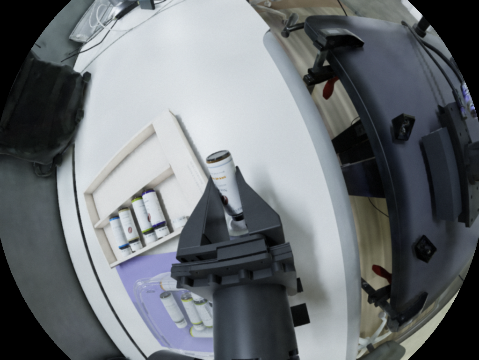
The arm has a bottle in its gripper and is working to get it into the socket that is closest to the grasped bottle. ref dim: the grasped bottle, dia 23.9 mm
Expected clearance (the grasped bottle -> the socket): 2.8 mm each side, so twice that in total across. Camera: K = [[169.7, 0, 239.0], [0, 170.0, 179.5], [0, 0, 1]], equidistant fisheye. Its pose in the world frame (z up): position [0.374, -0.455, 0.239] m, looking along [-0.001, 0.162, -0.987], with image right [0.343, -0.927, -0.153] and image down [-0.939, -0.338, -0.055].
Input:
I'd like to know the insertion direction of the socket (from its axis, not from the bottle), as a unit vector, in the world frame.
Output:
[-0.65, -0.59, -0.48]
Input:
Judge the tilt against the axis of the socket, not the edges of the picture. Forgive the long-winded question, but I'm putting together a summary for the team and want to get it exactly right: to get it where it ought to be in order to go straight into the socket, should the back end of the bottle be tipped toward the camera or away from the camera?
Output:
Away
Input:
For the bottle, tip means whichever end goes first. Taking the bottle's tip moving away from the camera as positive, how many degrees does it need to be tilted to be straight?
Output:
-3°
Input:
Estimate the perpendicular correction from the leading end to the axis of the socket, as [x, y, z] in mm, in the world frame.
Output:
[1.2, 2.1, -4.1]
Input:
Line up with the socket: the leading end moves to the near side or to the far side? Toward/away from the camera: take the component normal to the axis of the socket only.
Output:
Far side
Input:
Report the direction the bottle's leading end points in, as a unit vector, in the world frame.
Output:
[-0.71, -0.49, -0.50]
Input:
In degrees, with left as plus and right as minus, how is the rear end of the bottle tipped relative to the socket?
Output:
-6°
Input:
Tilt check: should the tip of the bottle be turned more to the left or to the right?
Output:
right
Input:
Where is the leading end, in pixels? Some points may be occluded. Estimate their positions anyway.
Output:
(239, 215)
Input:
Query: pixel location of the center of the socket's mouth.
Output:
(242, 220)
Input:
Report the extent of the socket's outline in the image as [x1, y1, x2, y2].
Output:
[230, 211, 254, 229]
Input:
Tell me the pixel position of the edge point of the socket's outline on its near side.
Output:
(246, 227)
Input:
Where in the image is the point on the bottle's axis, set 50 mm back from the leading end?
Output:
(224, 174)
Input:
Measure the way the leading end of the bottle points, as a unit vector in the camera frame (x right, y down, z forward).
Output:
[0.29, 0.86, 0.41]
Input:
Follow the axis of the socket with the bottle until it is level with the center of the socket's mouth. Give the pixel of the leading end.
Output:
(243, 222)
